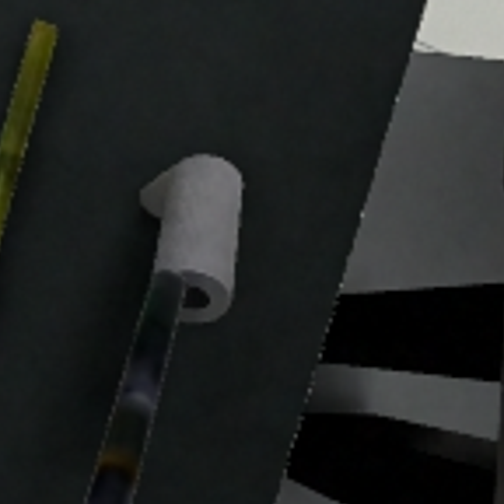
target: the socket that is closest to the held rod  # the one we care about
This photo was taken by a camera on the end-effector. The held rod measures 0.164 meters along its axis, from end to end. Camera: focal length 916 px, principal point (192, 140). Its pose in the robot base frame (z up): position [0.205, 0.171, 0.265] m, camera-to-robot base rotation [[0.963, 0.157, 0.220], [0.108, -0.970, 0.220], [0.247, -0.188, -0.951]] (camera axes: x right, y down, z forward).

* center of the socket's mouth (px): (190, 297)
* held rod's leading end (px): (170, 278)
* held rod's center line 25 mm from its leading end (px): (146, 366)
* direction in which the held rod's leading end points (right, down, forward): [0.17, -0.56, 0.81]
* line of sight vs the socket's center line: 51°
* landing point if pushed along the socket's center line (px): (171, 271)
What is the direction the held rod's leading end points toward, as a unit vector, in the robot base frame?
[0.25, 0.74, -0.62]
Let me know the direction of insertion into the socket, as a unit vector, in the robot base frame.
[0.17, 0.81, -0.57]
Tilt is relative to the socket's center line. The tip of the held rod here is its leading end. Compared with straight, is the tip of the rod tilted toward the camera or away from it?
The tip is tilted 5° away from the camera.
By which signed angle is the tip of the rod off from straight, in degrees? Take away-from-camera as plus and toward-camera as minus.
+5°
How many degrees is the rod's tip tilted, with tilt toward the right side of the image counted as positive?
4°
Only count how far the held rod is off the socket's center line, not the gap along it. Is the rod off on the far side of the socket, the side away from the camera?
No
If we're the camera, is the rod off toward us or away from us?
toward us
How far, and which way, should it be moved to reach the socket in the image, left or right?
4.9 mm right
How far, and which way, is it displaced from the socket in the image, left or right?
4.9 mm left
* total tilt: 7°
